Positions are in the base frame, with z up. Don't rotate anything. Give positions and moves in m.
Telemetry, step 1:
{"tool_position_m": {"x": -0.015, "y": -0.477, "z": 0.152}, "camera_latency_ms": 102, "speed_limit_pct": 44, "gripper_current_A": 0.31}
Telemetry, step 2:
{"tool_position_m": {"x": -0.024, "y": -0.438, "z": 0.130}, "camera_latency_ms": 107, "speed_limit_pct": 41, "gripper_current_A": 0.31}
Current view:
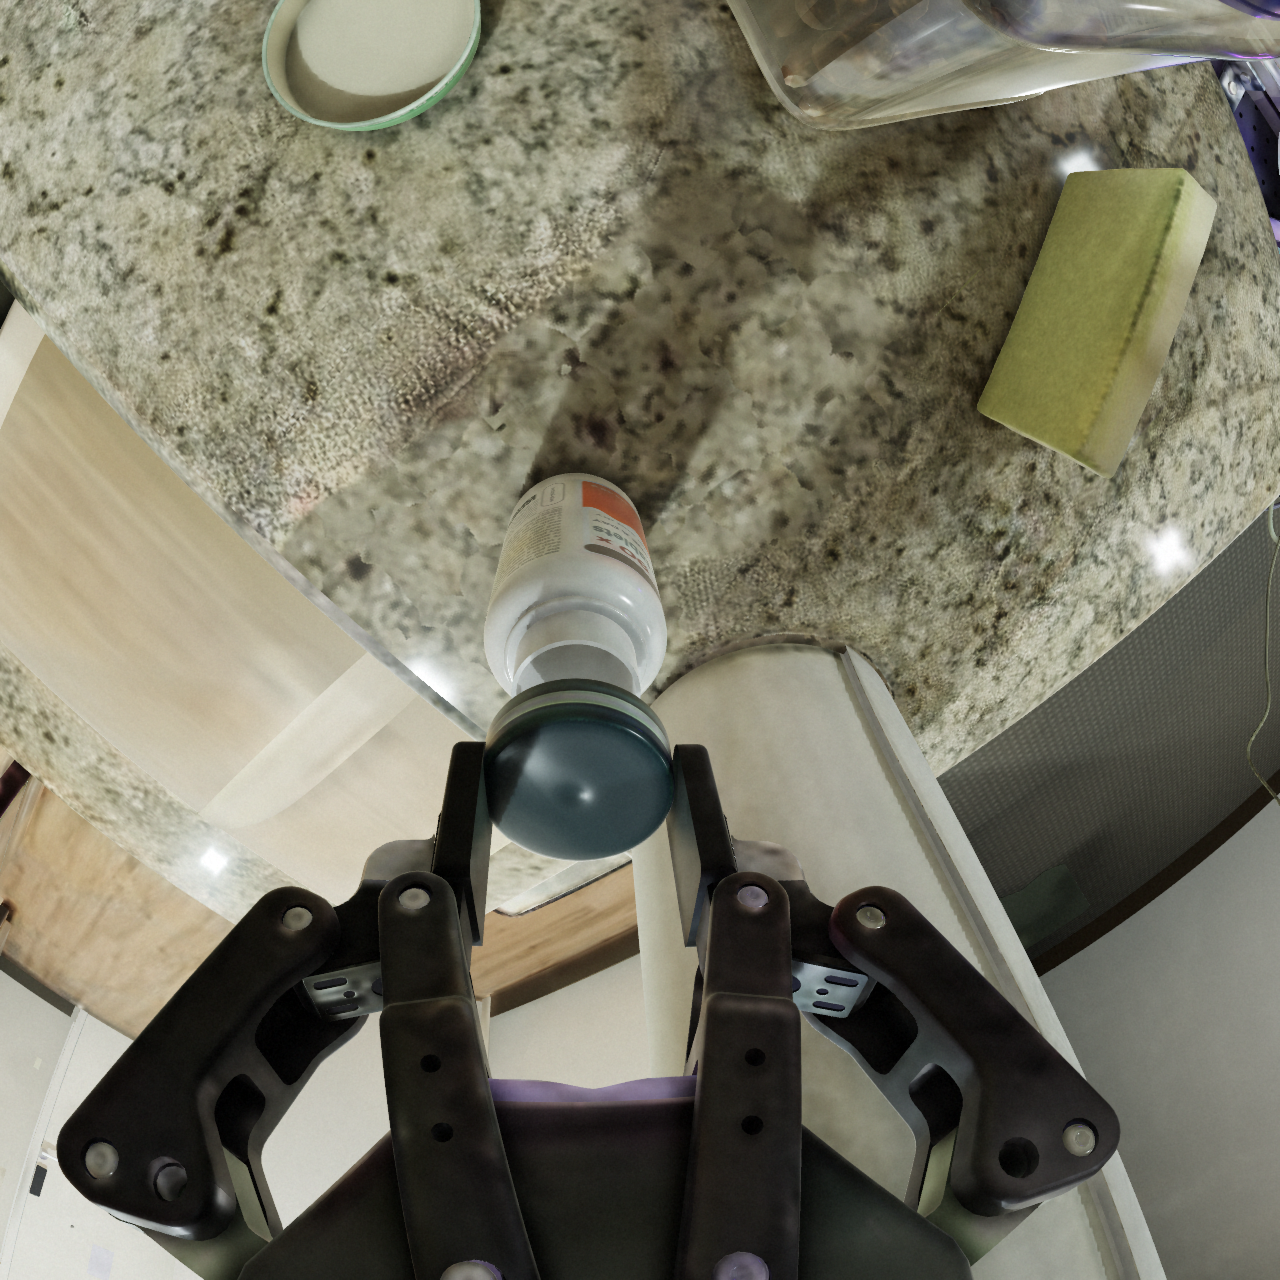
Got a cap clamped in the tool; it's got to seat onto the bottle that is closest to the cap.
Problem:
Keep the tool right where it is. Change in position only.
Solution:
{"x": 0.000, "y": 0.000, "z": 0.000}
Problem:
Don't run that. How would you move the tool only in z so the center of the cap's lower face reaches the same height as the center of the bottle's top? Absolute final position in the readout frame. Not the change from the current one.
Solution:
{"x": -0.024, "y": -0.438, "z": 0.108}
